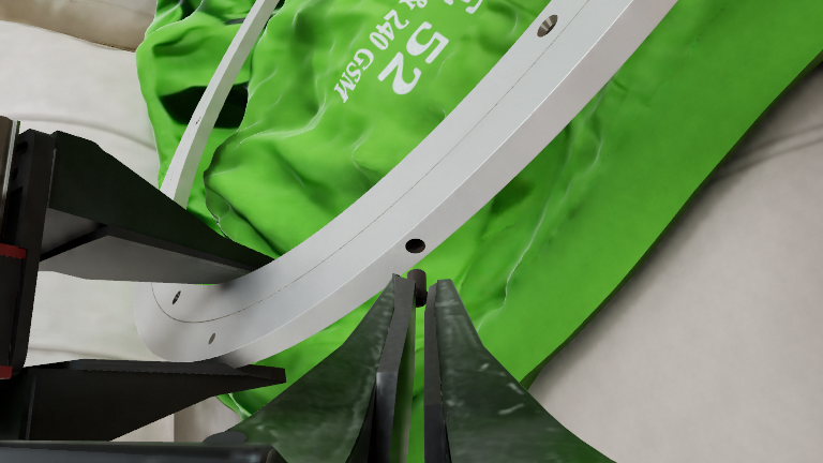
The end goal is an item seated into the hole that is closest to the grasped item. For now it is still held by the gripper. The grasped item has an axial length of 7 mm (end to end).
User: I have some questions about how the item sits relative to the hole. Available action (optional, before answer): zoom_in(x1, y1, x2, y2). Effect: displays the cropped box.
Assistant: zoom_in(370, 210, 490, 330)
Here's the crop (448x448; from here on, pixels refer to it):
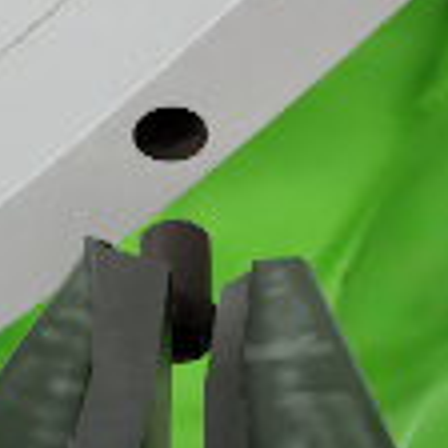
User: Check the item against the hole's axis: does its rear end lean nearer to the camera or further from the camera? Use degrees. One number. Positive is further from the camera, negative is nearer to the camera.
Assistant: 3
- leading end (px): [174, 244]
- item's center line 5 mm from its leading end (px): [175, 311]
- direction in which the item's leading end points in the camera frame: [-0.01, -0.70, 0.71]
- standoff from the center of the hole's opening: 8 mm
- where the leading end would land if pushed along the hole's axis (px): [170, 141]
